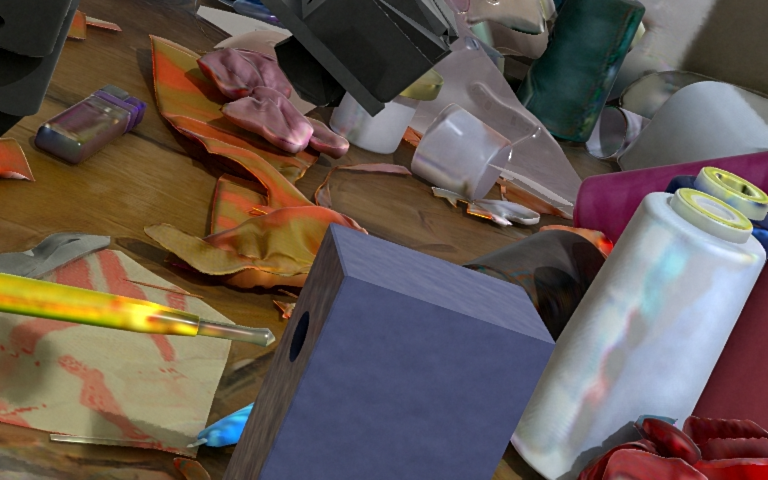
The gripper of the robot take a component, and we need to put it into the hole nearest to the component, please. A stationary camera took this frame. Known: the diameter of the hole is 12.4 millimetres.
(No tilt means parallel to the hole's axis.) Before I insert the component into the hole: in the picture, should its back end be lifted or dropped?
Lifted

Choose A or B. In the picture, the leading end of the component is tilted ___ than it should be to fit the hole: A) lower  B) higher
B

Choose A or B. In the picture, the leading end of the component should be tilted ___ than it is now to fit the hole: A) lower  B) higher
A

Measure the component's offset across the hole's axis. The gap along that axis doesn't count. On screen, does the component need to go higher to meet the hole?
Yes

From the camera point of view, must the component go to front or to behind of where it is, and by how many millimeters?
To front, 2 mm

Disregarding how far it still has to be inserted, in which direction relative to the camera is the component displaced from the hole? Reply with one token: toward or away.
away

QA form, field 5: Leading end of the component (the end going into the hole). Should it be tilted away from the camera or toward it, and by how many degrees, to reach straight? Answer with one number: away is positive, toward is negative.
5°

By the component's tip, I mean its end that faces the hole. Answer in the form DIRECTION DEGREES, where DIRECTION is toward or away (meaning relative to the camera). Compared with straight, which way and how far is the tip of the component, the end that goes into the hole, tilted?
toward 5

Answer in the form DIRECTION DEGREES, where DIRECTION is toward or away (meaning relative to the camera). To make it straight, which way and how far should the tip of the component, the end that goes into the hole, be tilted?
away 5
